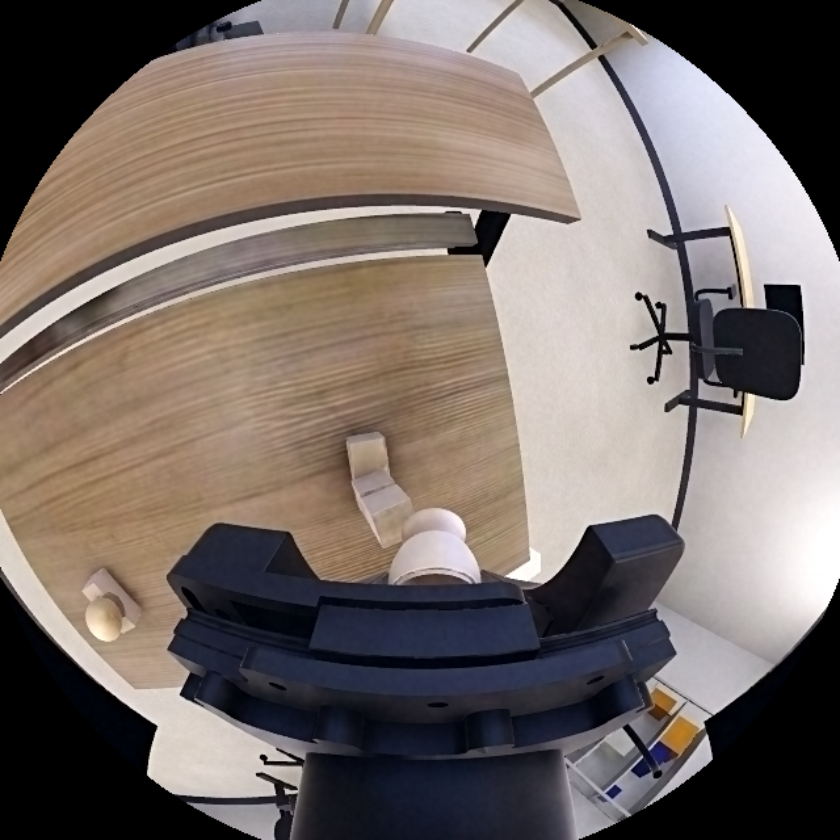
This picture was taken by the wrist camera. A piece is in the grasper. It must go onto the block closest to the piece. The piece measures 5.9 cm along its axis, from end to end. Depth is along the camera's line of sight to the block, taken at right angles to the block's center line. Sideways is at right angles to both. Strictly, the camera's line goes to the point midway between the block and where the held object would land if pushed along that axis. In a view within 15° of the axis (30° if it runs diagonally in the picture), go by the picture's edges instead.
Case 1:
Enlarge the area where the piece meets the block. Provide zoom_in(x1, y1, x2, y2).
zoom_in(360, 450, 550, 640)
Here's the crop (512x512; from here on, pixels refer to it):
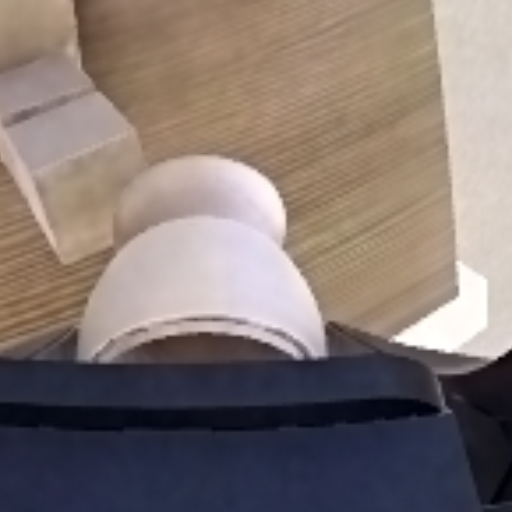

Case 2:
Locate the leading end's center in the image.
[199, 226]

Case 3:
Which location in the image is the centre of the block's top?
[100, 201]

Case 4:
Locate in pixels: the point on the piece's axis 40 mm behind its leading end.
[201, 341]

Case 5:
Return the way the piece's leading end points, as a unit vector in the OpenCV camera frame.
[0.02, -0.26, 0.97]

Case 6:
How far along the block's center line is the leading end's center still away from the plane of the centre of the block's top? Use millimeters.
21 mm

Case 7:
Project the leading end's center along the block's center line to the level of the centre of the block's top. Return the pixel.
[163, 188]

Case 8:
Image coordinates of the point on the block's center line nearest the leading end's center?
[131, 242]

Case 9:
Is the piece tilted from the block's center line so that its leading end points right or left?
right

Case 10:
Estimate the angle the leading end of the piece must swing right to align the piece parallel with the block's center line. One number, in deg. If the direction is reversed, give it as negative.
-24

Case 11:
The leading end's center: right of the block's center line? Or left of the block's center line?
right

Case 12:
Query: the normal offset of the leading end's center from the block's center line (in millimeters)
17 mm
